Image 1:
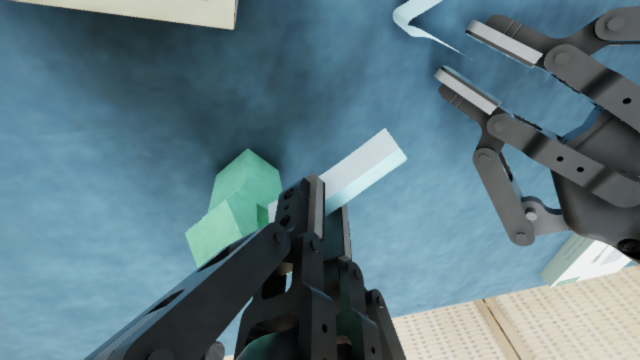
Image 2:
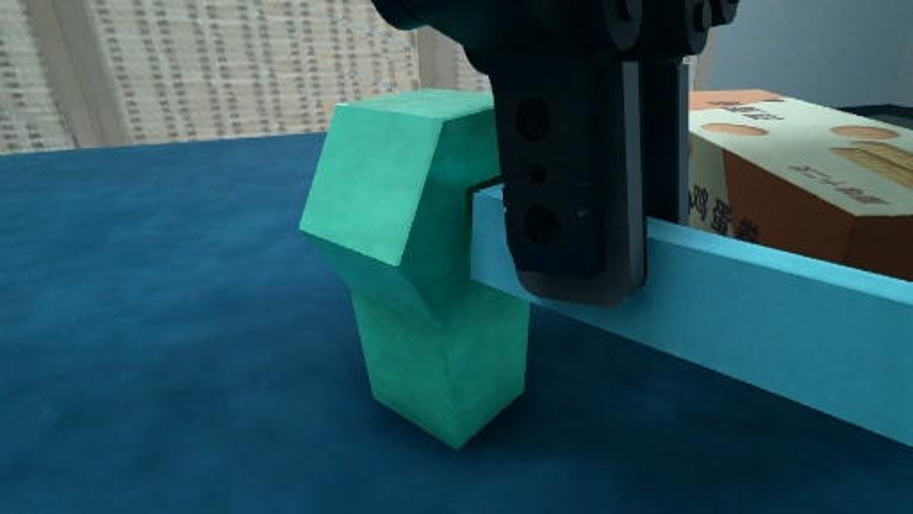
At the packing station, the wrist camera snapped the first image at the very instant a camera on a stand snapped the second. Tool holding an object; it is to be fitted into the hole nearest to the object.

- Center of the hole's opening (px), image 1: [268, 223]
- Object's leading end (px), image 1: [279, 223]
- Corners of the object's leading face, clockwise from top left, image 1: [268, 204], [287, 217], [290, 242], [269, 229]
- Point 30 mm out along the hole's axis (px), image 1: [309, 194]
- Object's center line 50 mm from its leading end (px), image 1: [351, 171]
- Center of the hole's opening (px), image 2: [491, 221]
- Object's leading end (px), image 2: [496, 227]
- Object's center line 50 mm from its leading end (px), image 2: [741, 303]
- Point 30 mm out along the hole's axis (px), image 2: [614, 254]
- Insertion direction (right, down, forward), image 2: [-0.75, -0.25, 0.61]
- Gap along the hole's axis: 4.2 mm
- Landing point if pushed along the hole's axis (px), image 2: [481, 223]
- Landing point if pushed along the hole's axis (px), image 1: [273, 227]

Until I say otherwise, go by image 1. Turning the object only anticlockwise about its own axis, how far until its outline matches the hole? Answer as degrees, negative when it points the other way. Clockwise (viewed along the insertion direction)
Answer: +4

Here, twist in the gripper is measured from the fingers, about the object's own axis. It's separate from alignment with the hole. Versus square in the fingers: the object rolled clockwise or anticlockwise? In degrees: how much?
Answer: Anticlockwise, 2°

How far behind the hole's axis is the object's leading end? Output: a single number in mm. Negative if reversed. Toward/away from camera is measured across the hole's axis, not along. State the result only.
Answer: +1.9

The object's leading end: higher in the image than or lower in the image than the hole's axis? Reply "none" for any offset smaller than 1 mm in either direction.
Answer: Lower

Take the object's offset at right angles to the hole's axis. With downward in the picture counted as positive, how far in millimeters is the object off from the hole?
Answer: +3.3 mm

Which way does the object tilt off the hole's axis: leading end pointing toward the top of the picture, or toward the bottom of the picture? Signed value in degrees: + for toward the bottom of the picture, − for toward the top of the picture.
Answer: 0

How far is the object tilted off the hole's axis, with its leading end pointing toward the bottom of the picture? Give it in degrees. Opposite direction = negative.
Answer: 0

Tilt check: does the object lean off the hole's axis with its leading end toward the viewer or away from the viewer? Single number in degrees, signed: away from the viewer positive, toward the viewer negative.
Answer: -2

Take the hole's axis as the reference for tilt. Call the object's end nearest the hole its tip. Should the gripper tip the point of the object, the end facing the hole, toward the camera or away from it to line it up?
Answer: Away from it

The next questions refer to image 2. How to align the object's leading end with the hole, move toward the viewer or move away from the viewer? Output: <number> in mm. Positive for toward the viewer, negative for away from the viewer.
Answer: -3.7
